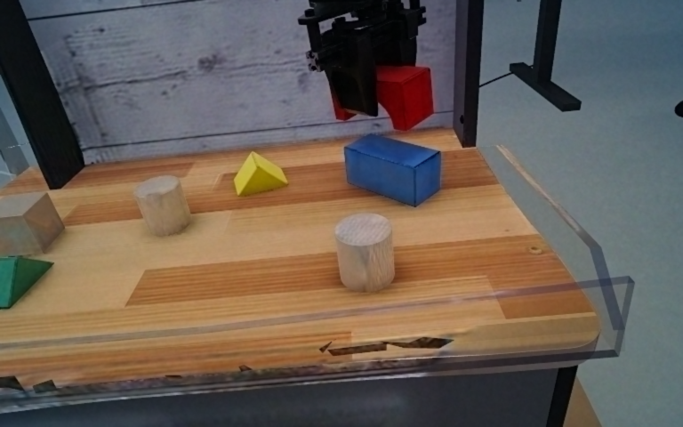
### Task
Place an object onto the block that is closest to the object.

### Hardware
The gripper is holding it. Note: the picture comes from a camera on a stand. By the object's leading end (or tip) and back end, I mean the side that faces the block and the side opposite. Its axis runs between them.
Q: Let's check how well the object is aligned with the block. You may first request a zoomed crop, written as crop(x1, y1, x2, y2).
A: crop(310, 50, 520, 260)
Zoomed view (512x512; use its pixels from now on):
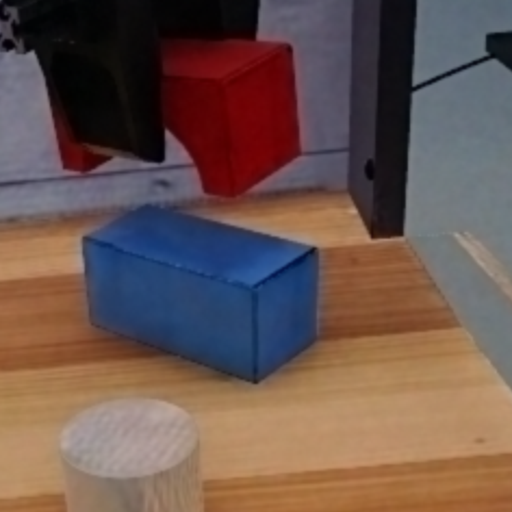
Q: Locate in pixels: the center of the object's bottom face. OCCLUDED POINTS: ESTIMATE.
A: [177, 162]
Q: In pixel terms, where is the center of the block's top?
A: [195, 241]
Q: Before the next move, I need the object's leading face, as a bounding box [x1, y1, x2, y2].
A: [61, 131, 303, 199]
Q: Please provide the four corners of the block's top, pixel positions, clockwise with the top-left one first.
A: [78, 236], [146, 201], [322, 246], [255, 288]
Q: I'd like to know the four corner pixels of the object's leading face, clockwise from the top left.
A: [61, 169], [129, 131], [303, 154], [235, 199]
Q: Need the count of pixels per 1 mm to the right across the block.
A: 3.7
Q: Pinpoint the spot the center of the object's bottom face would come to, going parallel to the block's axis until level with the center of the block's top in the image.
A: [181, 229]
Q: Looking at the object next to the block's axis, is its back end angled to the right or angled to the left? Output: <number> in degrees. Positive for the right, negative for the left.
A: -5
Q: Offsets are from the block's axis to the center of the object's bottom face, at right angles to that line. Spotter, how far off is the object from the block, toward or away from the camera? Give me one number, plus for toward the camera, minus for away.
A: -8.5 mm
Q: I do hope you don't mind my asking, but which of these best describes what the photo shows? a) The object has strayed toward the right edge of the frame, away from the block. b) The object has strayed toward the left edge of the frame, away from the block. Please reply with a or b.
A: b
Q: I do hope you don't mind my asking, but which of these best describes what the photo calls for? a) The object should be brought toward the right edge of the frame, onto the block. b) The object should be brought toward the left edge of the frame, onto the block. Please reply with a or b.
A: a
